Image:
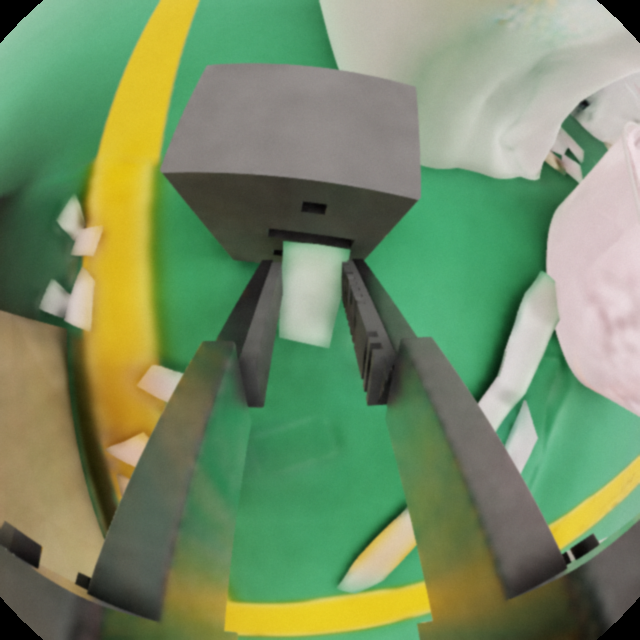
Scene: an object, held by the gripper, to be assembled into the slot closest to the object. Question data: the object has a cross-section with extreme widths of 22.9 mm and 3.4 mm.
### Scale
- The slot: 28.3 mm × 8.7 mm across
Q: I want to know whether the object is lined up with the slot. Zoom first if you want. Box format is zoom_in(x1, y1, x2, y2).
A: zoom_in(260, 180, 450, 370)
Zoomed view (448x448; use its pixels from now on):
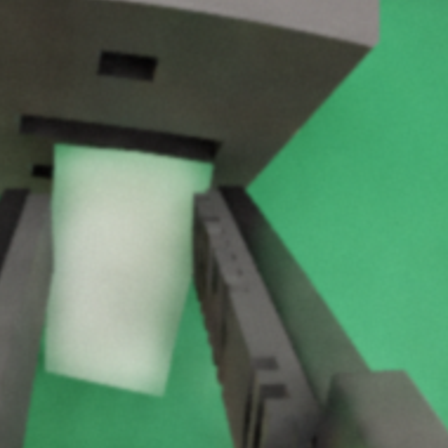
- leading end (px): (134, 152)

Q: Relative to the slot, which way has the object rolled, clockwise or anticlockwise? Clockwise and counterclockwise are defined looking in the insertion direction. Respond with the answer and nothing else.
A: anticlockwise

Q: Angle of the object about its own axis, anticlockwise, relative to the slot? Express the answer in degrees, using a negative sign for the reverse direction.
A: 7

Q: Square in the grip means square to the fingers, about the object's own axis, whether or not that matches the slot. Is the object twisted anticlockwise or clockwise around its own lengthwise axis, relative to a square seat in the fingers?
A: anticlockwise

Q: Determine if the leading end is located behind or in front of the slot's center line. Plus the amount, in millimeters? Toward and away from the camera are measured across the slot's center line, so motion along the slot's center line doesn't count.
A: behind, 4.8 mm
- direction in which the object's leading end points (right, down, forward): [0.14, -0.98, -0.15]
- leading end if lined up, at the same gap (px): (116, 139)
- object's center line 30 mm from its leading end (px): (105, 355)
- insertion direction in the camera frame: [0.12, -0.99, 0.06]
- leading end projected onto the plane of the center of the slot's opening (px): (135, 149)

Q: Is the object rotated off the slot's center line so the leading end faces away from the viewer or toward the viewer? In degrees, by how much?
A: toward, 12 deg

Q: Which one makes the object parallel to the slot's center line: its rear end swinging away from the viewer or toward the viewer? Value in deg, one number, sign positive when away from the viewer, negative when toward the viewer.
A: -12

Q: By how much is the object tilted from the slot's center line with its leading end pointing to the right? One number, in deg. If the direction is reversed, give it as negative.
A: 1

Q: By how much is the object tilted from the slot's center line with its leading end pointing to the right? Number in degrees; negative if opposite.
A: 1
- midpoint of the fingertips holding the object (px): (124, 228)
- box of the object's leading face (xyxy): [55, 141, 213, 164]
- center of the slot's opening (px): (117, 136)
